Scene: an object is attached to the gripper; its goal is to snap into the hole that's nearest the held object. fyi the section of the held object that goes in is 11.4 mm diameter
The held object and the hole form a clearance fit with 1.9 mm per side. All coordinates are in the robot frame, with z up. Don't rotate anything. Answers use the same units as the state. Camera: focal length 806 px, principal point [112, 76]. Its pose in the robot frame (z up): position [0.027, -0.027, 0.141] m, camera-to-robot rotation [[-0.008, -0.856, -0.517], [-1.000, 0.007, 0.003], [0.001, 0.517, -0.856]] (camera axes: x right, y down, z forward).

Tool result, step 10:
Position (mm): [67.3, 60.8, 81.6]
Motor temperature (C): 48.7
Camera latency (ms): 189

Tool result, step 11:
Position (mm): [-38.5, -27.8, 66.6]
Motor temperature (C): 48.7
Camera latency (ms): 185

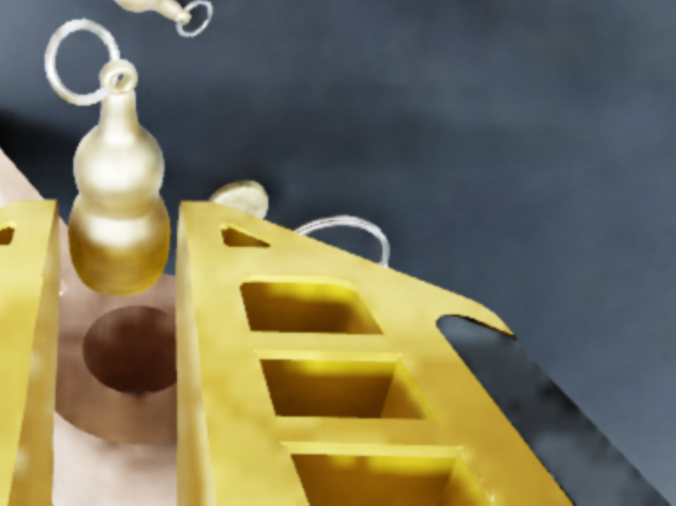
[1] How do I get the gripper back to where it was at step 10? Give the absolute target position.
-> [67.3, 60.8, 81.6]
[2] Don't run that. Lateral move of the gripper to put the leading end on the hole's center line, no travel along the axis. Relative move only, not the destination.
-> [0.0, -2.5, -7.6]
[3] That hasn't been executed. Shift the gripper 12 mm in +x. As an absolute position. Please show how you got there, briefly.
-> Now at [-38.5, -27.8, 66.6]
Move by [12.0, 0.0, 0.0]
x: -38.5 + 12.0 = -26.5
y: -27.8 + 0.0 = -27.8
z: 66.6 + 0.0 = 66.6
=> [-26.5, -27.8, 66.6]
